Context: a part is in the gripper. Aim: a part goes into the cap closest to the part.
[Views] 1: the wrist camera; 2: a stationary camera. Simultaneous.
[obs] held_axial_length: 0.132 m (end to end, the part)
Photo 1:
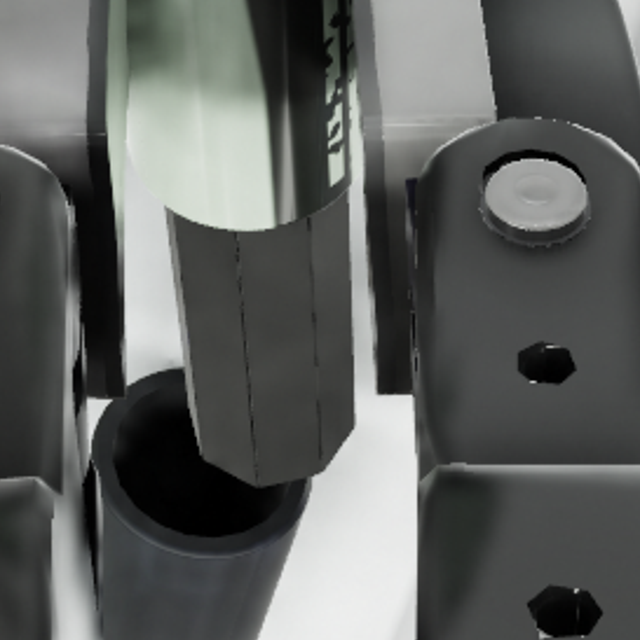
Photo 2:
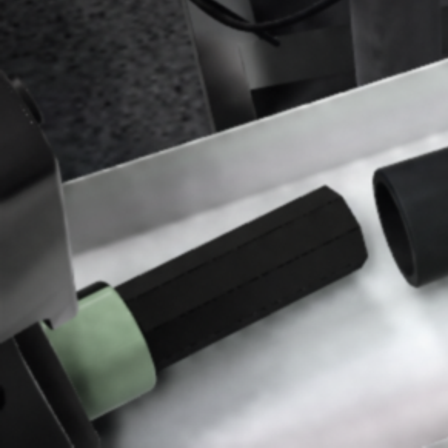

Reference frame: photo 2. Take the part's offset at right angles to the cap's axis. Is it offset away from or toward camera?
Away
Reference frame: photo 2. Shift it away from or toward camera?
Toward
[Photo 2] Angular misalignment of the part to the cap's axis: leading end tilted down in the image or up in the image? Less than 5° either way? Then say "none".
up
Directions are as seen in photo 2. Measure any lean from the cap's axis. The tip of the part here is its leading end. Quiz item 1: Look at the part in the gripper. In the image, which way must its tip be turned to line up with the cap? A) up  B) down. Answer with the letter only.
B
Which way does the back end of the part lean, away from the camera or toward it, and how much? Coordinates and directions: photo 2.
Toward the camera, 9 degrees.
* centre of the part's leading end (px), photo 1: (271, 415)
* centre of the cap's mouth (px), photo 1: (203, 457)
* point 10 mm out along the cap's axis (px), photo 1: (220, 392)
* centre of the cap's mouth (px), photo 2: (394, 229)
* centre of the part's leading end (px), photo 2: (343, 226)
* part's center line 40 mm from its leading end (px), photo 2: (106, 344)
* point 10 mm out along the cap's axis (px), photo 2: (332, 250)
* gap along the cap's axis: 6.5 mm
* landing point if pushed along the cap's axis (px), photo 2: (383, 212)
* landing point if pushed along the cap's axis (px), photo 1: (259, 458)
